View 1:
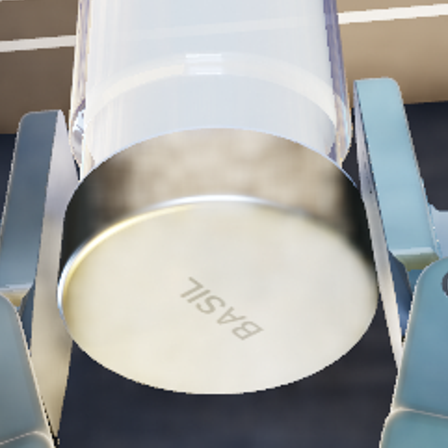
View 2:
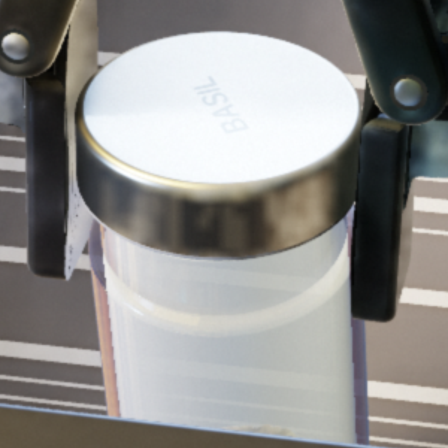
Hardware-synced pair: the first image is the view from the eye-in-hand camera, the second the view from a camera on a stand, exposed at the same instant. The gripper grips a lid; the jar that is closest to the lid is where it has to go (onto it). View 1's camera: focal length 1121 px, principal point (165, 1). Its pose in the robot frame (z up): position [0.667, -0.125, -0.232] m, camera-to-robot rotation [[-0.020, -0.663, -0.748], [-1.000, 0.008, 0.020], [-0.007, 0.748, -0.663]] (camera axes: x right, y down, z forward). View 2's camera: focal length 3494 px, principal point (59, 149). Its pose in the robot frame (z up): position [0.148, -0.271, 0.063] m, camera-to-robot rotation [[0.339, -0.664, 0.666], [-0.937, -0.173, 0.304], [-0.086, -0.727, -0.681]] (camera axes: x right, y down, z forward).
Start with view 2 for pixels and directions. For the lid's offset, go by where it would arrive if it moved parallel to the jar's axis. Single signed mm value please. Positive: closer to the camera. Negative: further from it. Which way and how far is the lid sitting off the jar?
1.8

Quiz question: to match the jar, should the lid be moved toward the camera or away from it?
Away from it

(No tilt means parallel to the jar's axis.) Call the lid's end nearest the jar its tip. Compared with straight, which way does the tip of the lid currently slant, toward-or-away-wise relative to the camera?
Toward the camera

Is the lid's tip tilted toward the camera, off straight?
Yes.

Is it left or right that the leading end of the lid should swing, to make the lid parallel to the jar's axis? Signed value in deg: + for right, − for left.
3.6
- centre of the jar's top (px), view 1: (210, 151)
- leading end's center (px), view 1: (214, 230)
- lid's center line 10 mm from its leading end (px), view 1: (216, 285)
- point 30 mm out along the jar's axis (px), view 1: (214, 335)
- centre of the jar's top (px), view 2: (223, 227)
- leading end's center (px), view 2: (218, 178)
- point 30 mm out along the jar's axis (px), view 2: (213, 89)
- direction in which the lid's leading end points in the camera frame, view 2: [0.03, 0.83, 0.56]
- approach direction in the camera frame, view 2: [0.09, 0.73, 0.68]
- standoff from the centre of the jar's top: 12.7 mm
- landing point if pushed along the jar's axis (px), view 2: (222, 235)
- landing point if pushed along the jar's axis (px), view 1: (212, 158)

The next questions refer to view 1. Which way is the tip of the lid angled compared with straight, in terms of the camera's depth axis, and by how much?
Away from the camera, 9.4°

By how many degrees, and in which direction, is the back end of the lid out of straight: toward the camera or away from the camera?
9.4°, toward the camera
